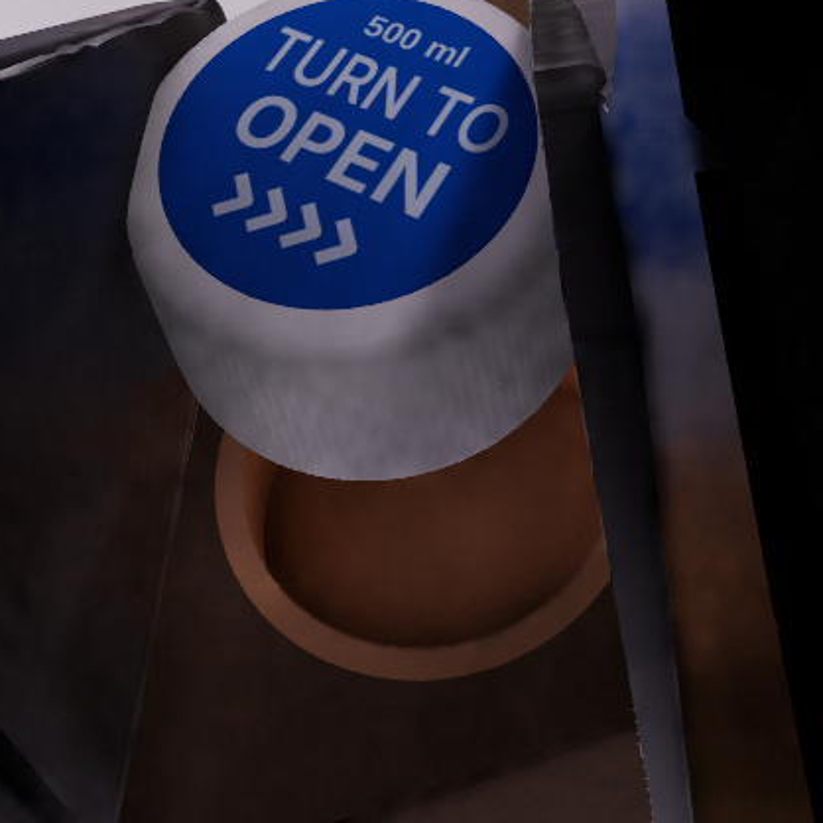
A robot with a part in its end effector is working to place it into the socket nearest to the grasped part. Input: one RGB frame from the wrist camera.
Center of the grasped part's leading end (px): (379, 267)
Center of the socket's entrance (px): (426, 451)
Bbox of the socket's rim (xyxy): [243, 294, 617, 648]
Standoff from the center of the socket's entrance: 30 mm
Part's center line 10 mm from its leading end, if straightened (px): (355, 170)
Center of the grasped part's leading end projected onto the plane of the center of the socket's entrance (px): (439, 505)

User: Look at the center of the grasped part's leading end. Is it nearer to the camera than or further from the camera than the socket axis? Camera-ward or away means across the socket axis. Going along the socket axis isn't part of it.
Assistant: Nearer

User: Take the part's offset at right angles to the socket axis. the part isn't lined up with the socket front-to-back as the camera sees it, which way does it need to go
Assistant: back, away from the camera

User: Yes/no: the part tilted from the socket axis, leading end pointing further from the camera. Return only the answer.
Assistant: Yes
